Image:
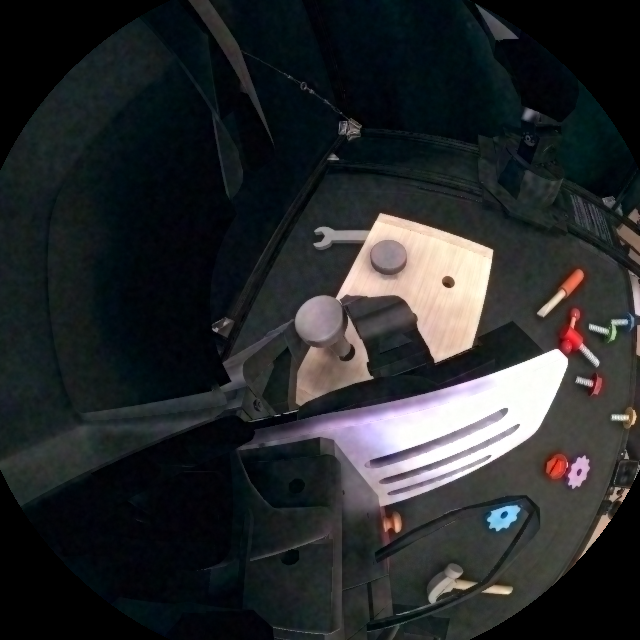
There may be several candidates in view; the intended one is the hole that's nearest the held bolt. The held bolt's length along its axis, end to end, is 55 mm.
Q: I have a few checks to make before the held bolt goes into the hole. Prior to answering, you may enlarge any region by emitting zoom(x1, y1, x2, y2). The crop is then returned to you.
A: zoom(280, 290, 380, 390)
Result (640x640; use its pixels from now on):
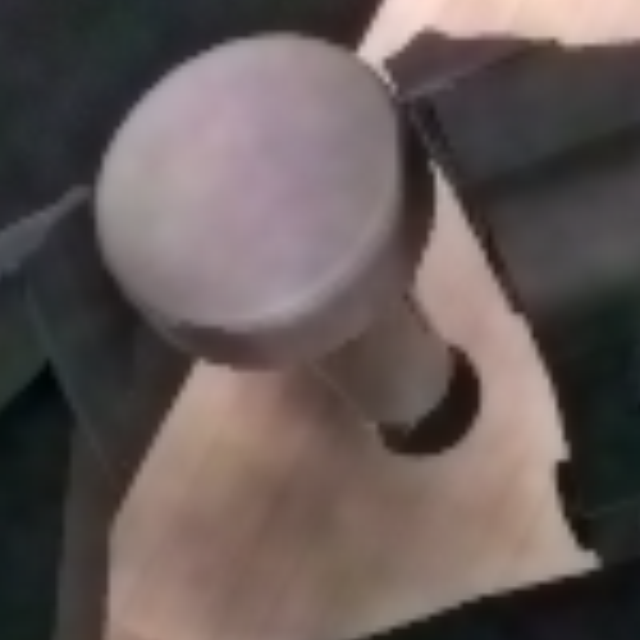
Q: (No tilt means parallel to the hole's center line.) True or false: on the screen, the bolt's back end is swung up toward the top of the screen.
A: True
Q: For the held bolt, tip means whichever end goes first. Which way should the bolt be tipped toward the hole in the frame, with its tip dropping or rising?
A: rising
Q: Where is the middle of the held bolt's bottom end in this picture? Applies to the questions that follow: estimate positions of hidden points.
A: [398, 373]
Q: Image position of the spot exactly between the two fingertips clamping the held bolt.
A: [254, 141]
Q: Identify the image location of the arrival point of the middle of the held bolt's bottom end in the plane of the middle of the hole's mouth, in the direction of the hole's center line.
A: [401, 378]
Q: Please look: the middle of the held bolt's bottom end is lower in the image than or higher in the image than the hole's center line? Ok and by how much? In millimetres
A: 2.5 mm higher
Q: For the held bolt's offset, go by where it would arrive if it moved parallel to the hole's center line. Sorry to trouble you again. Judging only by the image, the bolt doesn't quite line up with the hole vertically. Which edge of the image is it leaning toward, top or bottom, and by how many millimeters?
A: Top, 2.5 mm
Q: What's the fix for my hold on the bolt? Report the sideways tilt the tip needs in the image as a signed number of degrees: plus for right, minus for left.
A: -6°
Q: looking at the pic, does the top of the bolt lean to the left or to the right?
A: left
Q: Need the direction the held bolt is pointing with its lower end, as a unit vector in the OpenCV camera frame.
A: [0.35, 0.46, 0.82]
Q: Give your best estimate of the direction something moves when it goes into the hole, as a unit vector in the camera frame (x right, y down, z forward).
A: [0.26, 0.34, 0.91]
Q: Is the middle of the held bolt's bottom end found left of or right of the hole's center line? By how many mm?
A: 2.3 mm left
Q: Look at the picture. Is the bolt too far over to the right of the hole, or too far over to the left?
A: left
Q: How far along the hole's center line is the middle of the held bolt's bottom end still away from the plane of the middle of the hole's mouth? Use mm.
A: Can't tell exactly from this far: probably 0 to 7 mm. A closer look would settle it.
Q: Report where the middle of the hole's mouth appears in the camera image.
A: [420, 396]
